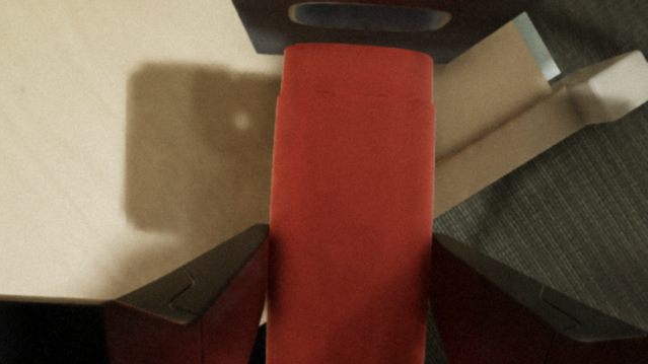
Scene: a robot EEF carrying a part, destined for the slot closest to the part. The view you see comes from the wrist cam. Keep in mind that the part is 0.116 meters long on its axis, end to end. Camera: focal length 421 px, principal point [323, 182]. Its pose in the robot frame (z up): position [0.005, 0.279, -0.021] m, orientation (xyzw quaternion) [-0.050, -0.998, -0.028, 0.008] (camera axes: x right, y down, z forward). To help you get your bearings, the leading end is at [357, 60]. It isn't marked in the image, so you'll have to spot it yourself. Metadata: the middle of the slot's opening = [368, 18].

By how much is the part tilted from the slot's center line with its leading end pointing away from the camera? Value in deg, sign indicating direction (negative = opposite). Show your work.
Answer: If it were straight, the part would be seen about 77° from end-on
It's seen about 64° from end-on
Its back end leans 77 - 64 = 13° toward the camera, so its leading end points away from the camera
Answer: 13
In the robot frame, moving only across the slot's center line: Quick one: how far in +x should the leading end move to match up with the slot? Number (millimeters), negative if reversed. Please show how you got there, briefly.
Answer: Move right ≈ 2.6 mm, along [-0.98, 0.14, 0.10]
Move away from the camera ≈ 6.1 mm, along [-0.10, 0.01, -1.00]
x: 2.6 × -0.98 + 6.1 × -0.1 = -3.2 mm
Answer: -3.2
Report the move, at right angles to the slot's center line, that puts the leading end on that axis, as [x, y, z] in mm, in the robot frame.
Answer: [-3.2, 0.5, -5.8]
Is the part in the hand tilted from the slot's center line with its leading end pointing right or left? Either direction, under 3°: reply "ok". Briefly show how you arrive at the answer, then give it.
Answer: Leading end at [357, 60]
50 mm back along its center line: [348, 241]
If it were straight, that would be at [349, 238]
The difference has a component of 0.5 px right
At about 3.69 px/mm, that's 0.5 / 3.69 = 0.1 mm
Its back end leans asin(0.1 / 50) = 0° that way
Answer: ok
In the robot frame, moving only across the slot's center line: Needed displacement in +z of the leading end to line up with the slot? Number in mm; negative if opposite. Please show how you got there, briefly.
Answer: Move right ≈ 2.6 mm, along [-0.98, 0.14, 0.10]
Move away from the camera ≈ 6.1 mm, along [-0.10, 0.01, -1.00]
z: 2.6 × 0.1 + 6.1 × -1.0 = -5.8 mm
Answer: -5.8
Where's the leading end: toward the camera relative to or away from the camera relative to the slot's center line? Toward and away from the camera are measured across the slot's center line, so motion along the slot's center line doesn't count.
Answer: toward
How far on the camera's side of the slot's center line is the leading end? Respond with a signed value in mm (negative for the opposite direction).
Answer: 6.1
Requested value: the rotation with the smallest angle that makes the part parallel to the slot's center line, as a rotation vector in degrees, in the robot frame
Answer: [-13, 2, 1]
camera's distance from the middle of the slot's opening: 13.2 cm
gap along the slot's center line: 13.6 mm
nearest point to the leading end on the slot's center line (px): [366, 65]
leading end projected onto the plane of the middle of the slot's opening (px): [359, 10]
